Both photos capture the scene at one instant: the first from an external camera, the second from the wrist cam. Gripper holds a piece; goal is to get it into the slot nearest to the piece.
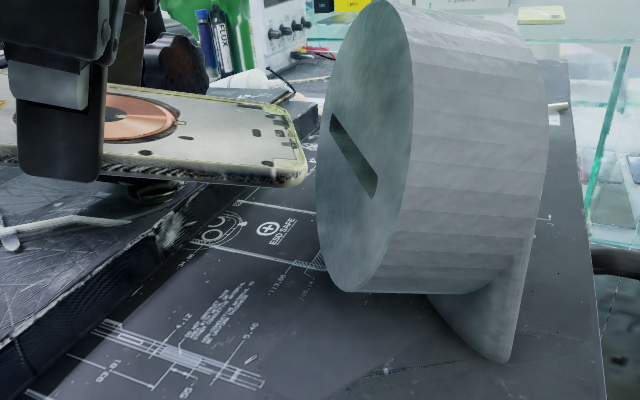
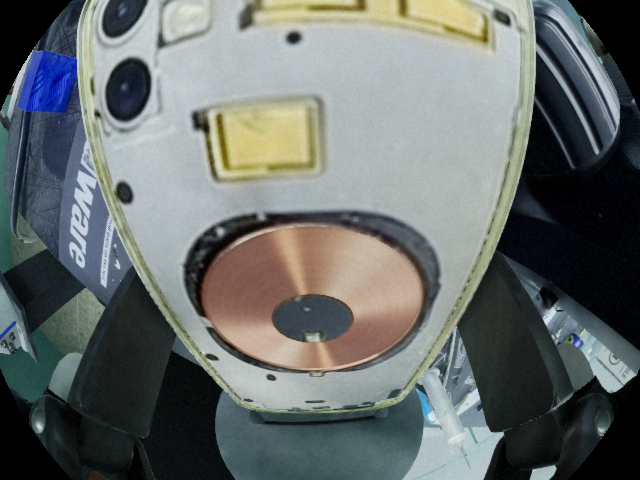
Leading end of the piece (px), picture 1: (297,141)
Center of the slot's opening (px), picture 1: (349,149)
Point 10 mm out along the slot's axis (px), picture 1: (326,147)
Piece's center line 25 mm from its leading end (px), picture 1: (237,135)
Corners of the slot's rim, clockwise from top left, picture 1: (332,111), (379,177), (372,202), (328,130)
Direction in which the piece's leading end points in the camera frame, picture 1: [0.97, 0.07, 0.25]
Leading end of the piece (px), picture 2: (320,406)
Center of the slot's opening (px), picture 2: (318,416)
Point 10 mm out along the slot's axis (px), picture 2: (317,412)
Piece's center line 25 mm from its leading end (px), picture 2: (319,390)
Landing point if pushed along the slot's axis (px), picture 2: (321,417)
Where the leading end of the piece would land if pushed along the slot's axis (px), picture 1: (348,147)
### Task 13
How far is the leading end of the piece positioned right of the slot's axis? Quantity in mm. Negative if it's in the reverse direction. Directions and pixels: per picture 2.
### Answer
1.8
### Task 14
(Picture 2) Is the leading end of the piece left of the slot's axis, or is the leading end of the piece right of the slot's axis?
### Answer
Right
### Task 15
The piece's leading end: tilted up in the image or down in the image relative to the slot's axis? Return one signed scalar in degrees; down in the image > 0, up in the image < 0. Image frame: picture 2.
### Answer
0
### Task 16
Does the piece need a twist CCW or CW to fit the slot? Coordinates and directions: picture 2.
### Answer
It needs a 2° twist CCW.
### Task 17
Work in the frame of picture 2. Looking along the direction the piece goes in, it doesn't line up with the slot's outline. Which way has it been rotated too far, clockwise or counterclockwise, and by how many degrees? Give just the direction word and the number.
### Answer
clockwise 2
